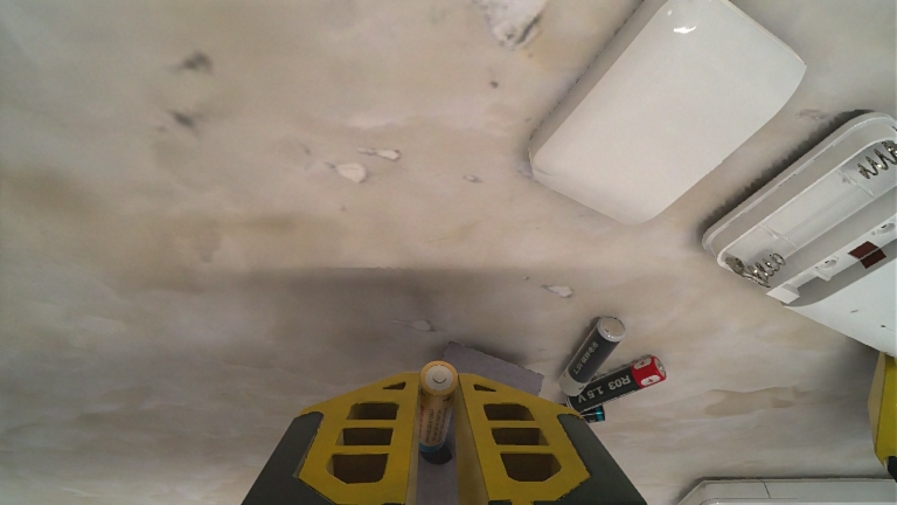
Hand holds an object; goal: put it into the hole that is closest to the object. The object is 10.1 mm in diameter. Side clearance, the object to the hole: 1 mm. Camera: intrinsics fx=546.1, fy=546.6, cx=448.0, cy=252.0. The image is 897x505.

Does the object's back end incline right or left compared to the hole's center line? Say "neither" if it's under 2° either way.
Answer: neither
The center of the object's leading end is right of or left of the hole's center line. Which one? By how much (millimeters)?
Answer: 3.1 mm left
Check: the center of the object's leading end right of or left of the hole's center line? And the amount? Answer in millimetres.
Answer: 3.1 mm left
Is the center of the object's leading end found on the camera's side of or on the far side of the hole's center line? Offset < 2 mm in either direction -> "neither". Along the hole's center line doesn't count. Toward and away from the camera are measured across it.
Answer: neither
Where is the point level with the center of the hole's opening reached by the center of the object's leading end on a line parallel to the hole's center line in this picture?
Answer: (428, 442)
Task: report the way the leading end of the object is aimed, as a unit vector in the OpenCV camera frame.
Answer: [-0.09, 0.63, 0.77]
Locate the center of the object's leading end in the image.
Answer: (429, 437)
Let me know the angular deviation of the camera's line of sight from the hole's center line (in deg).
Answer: 23
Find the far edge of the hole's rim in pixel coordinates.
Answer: (440, 428)
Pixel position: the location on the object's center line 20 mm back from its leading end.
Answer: (433, 412)
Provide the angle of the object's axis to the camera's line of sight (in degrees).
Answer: 21
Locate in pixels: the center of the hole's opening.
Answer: (437, 446)
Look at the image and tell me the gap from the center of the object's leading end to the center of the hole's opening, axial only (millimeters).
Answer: 4.2
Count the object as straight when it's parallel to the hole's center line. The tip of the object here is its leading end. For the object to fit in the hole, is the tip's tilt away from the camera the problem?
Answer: Yes
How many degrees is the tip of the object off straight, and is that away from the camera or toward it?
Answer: 3°, away from the camera
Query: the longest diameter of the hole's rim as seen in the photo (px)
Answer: 38
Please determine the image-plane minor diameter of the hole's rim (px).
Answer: 36
